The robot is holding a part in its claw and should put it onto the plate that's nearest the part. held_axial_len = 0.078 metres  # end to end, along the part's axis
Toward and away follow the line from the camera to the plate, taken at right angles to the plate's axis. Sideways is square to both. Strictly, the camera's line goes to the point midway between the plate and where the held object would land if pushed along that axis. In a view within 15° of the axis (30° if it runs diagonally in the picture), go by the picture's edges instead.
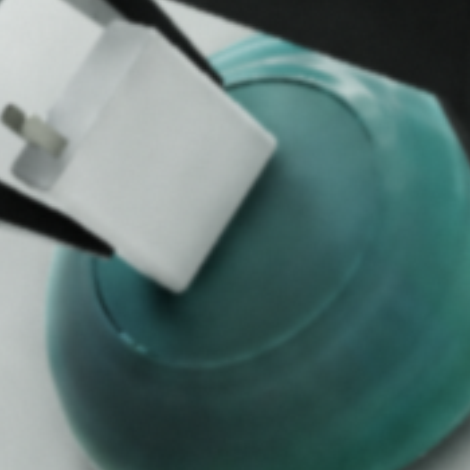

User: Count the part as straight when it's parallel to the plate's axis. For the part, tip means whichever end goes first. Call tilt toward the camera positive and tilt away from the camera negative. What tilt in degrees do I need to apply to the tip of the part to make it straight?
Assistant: -5.1°
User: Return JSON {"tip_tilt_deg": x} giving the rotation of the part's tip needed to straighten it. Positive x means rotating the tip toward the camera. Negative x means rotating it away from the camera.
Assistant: {"tip_tilt_deg": -5.1}
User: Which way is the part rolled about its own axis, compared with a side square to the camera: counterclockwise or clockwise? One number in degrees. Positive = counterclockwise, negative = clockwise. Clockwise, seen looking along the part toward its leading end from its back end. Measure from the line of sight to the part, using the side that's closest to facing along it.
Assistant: 10.6
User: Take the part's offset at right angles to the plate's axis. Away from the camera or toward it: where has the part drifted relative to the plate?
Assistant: Away from it
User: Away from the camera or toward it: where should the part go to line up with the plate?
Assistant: Toward it
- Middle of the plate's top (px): [222, 215]
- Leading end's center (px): [207, 206]
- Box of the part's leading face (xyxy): [135, 124, 282, 297]
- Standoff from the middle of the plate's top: 1.9 mm
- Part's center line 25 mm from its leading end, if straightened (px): [163, 167]
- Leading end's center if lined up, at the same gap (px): [219, 213]
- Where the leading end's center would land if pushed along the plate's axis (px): [210, 209]
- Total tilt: 5.5°
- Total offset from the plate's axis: 6.0 mm
